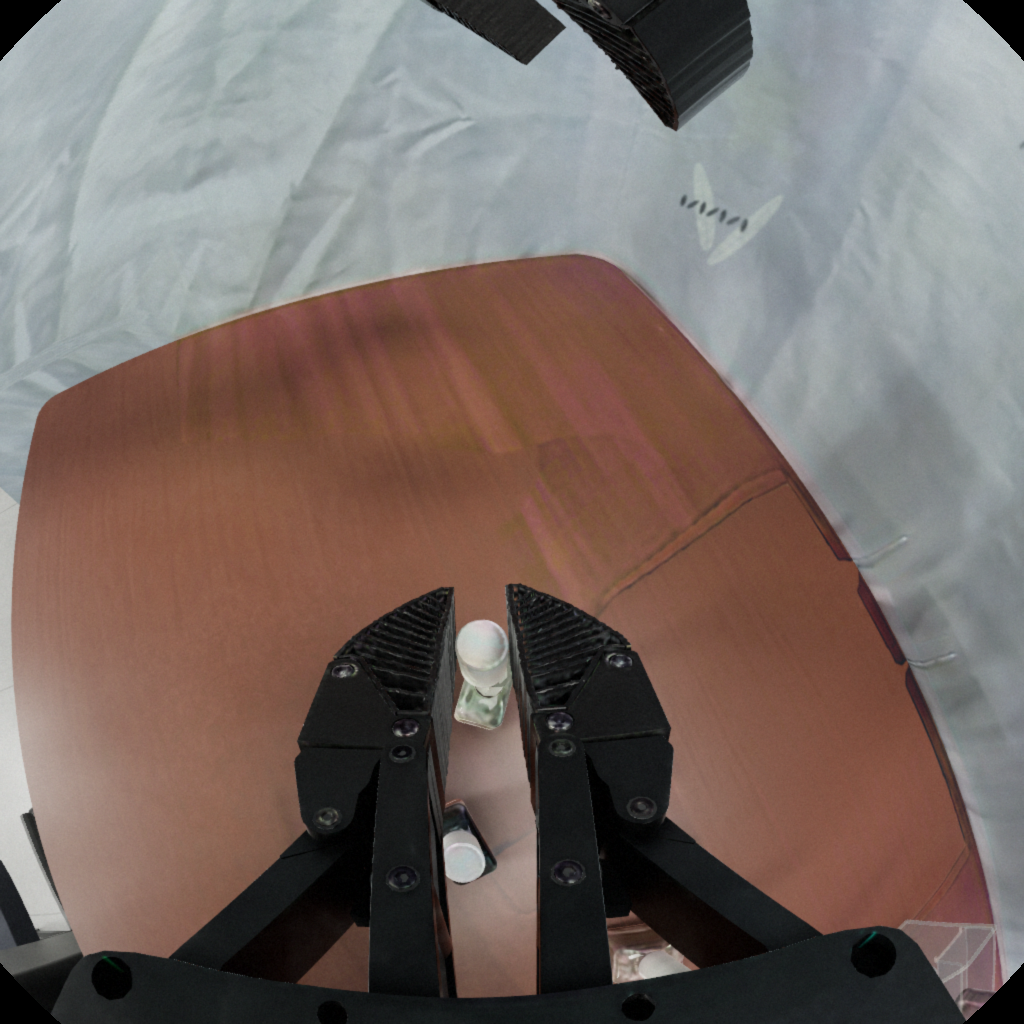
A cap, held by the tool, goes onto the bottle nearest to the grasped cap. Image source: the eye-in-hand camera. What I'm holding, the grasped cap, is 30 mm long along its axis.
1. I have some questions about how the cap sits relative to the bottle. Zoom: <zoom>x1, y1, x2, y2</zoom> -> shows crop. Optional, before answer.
<zoom>440, 620, 540, 720</zoom>
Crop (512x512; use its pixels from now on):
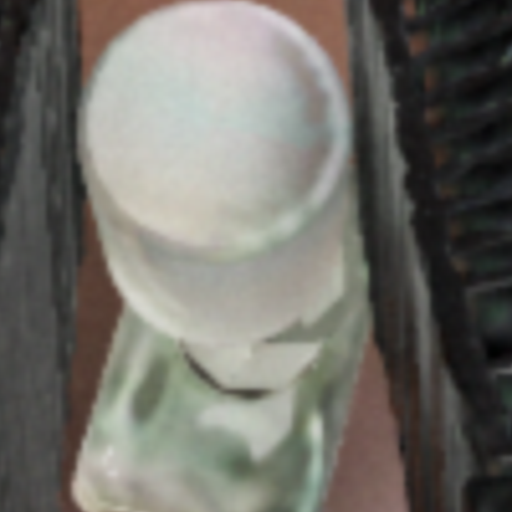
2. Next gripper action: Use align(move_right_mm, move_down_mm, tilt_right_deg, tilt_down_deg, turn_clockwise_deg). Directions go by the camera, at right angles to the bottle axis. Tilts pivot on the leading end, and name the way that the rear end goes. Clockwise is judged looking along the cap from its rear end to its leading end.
align(6.0, -0.1, 6, 1, 0)
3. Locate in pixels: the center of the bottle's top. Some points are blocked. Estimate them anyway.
(286, 269)
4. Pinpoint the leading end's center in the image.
(221, 232)
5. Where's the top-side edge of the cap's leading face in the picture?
(223, 120)
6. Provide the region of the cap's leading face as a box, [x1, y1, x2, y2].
[103, 120, 339, 347]
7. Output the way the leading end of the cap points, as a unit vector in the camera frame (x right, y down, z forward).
[-0.04, 0.51, 0.86]
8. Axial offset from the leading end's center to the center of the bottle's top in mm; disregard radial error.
Hard to tell from nearly end-on: roughly 1 to 20 mm. A side view would settle it.
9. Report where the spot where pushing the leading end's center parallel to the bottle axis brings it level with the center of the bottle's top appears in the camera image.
(205, 268)
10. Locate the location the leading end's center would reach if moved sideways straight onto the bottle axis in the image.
(308, 233)
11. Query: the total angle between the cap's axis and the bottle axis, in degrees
5.8°
